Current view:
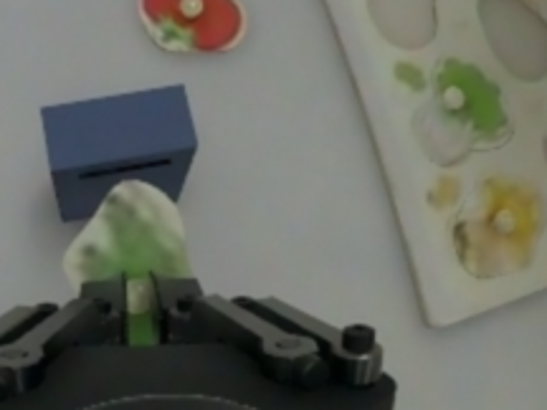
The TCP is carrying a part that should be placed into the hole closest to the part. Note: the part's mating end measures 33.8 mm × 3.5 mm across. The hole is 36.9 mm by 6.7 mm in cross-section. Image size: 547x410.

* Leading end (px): (130, 180)
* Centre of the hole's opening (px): (125, 168)
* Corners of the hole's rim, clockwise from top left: (78, 174), (173, 157), (172, 163), (79, 179)
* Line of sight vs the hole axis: 72 deg
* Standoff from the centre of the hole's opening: 10.6 mm
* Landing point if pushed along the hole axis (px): (124, 153)
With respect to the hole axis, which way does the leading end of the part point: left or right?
Right
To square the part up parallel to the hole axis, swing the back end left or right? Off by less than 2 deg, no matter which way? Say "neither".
Right
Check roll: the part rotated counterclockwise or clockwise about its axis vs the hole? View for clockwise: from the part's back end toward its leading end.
Counterclockwise
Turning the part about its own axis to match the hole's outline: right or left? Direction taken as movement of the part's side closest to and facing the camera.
Right
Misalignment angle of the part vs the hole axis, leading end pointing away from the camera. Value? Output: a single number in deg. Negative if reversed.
-11
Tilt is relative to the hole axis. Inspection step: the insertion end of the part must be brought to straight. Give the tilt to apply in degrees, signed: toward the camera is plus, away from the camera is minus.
-11°
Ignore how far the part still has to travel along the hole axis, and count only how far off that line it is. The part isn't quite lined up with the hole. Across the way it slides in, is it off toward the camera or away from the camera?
toward
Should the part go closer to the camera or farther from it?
Farther
